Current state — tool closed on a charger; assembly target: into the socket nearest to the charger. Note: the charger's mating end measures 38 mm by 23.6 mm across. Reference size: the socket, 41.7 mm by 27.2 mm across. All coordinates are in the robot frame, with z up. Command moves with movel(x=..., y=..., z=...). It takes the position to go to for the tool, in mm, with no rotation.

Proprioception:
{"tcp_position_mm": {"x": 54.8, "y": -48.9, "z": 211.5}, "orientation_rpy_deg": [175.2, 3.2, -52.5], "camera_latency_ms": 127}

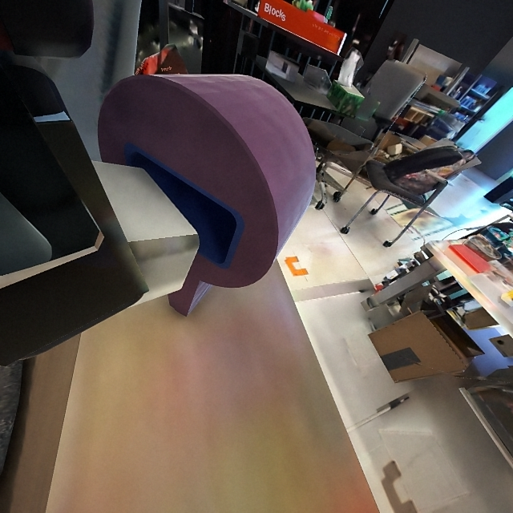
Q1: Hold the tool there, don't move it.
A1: movel(x=54.8, y=-48.9, z=211.5)
